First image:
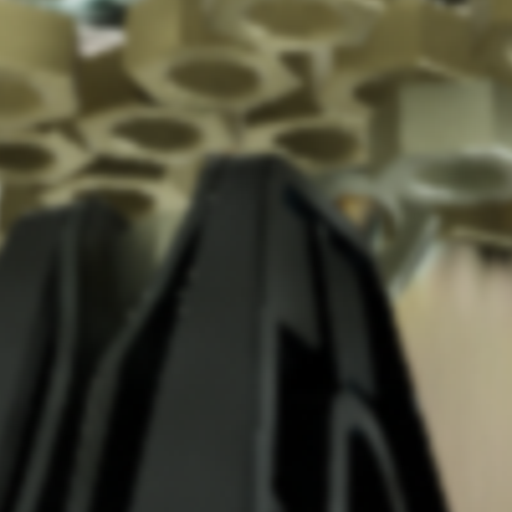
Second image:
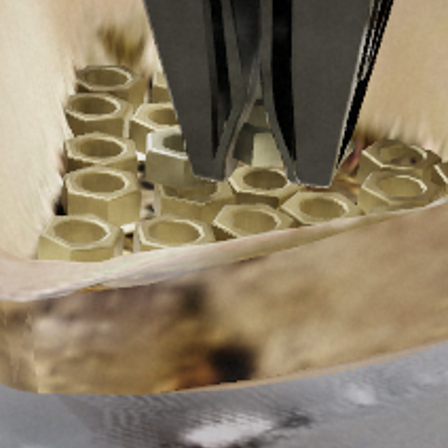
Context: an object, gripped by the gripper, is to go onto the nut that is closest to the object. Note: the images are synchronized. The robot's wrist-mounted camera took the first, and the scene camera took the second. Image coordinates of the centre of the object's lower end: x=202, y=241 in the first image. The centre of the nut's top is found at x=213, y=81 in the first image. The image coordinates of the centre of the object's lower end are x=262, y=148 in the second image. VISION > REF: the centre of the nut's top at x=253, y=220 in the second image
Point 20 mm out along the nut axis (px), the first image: x=199, y=496
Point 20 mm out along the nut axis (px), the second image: x=274, y=36
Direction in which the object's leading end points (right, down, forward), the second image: [0.00, 0.78, 0.63]
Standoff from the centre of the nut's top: 8.2 mm
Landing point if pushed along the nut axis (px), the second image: x=254, y=221
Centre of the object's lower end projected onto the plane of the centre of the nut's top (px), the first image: x=208, y=80

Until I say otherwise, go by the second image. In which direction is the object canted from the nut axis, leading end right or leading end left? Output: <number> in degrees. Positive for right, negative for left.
2

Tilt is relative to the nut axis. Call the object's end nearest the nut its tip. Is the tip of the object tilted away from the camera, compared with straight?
Yes

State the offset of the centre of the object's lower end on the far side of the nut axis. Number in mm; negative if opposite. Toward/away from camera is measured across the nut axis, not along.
-0.3
